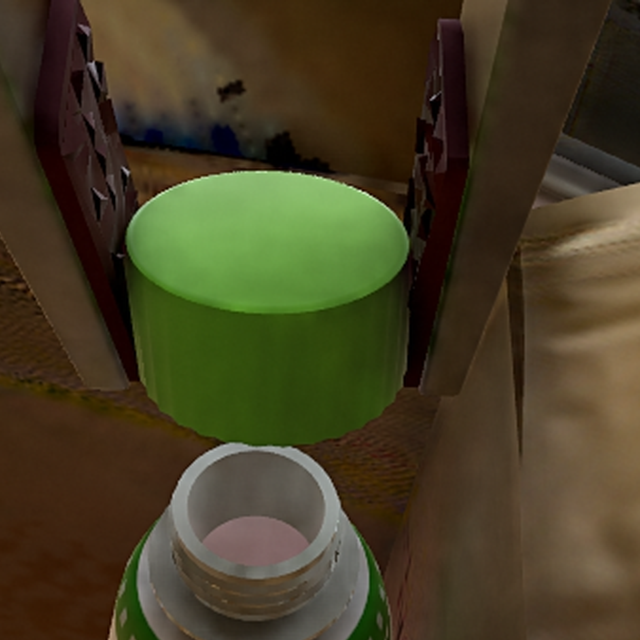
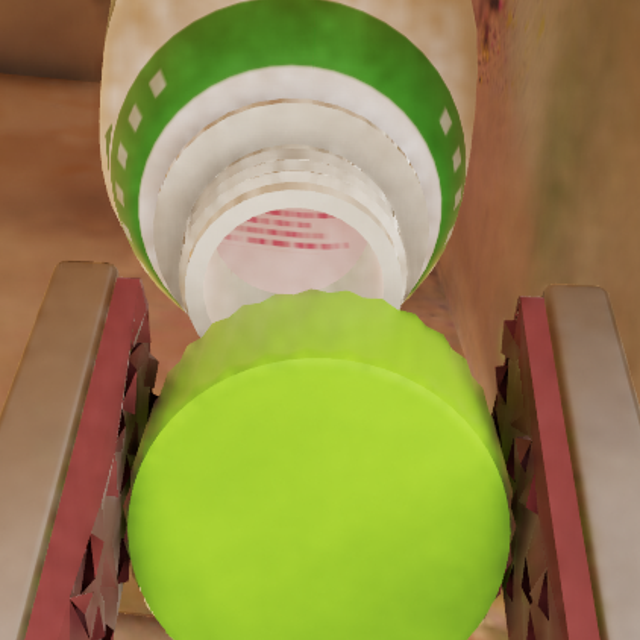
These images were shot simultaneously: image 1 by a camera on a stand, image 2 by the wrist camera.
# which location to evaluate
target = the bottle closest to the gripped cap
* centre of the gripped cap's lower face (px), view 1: (274, 359)
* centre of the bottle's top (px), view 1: (257, 506)
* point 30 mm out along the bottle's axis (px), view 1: (259, 372)
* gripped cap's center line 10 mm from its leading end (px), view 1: (272, 285)
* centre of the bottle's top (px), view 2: (293, 291)
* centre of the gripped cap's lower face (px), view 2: (320, 457)
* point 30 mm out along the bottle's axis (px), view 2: (300, 441)
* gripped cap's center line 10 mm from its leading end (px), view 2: (319, 505)
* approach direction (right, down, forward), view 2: [-0.02, -0.54, 0.84]
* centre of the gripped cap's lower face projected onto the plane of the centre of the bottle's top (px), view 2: (309, 292)
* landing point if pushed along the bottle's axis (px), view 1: (269, 506)
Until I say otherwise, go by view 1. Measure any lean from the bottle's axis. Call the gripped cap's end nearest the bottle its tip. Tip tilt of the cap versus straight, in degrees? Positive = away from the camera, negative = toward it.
-12°
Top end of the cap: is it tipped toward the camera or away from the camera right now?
away
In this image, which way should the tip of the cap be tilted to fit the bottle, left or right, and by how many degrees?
Left, 3 degrees
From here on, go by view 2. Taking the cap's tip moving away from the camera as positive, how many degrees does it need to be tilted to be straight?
-12°
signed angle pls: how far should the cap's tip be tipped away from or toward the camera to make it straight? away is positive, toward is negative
-12°
